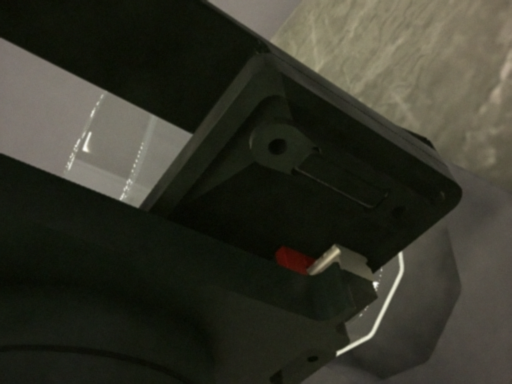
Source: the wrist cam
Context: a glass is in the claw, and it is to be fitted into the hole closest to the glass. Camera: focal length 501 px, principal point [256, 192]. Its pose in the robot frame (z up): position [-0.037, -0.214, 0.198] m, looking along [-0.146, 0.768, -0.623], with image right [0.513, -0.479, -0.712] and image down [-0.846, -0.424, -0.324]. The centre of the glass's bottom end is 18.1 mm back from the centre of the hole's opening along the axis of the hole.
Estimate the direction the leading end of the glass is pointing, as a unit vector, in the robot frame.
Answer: [0.03, -0.17, -0.98]
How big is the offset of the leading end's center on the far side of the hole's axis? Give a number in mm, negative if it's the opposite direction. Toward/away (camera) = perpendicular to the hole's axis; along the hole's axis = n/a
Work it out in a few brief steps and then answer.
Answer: Leading end at [334, 269], hole at [365, 280]
Gap along the axis ≈ 18.1 mm
Pushed straight in, it lands at [363, 280]
Its miss has a component of 1.6 px away from the camera
Scale that way ≈ 2.2 px/mm
Offset = 1.6 / 2.2 = 0.7 mm
Final answer: 0.7
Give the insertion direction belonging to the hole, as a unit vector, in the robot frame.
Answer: [0.00, 0.00, -1.00]
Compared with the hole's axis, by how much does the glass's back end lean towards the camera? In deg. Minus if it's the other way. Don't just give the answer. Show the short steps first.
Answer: Leading end at [334, 269]
50 mm back along its center line: [216, 222]
If it were straight, that would be at [229, 230]
The difference has a component of 17.4 px away from the camera
At about 1.98 px/mm, that's 17.4 / 1.98 = 8.8 mm
Its back end leans asin(8.8 / 50) = 10° that way, so its leading end points towards the camera
Final answer: -10
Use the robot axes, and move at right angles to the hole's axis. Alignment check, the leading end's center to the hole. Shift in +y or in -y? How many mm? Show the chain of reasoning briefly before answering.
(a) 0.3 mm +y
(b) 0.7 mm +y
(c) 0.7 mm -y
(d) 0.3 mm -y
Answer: Move down in the image ≈ 0.0 mm, along [-0.95, -0.30, 0.00]
Move away from the camera ≈ -0.7 mm, along [-0.30, 0.95, 0.00]
y: 0.0 × -0.3 + -0.7 × 0.95 = -0.7 mm
Final answer: c
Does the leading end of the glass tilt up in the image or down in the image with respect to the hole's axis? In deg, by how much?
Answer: Down, 1°
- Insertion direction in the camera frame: [0.71, 0.32, 0.62]
